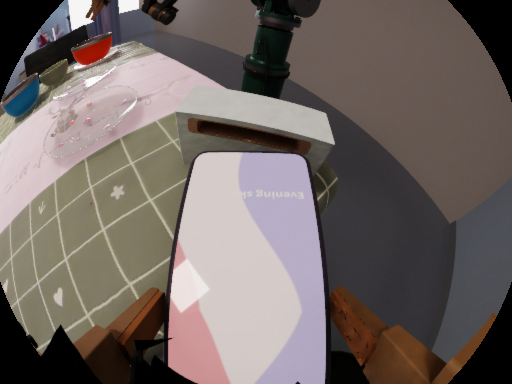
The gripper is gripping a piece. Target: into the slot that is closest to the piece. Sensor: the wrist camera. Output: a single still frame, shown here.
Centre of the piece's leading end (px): [250, 154]
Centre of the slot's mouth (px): [248, 135]
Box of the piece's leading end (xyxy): [202, 149, 299, 160]
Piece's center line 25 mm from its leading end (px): [249, 188]
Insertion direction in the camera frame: [0.11, -0.82, 0.56]
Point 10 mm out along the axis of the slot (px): [246, 145]
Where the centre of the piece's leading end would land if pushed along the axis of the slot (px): [253, 137]
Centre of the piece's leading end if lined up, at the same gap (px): [245, 151]
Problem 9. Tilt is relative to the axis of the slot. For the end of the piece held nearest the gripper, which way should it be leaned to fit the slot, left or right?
left
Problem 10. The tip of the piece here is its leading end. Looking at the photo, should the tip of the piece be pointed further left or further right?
It should be pointed further right.
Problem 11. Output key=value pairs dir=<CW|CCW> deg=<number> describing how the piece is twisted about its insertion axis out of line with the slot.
dir=CCW deg=8.8
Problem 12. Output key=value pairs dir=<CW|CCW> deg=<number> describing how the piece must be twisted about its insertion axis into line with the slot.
dir=CW deg=8.8
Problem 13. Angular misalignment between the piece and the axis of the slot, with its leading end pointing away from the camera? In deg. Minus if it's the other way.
-0.5
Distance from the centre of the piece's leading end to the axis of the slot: 4.0 mm
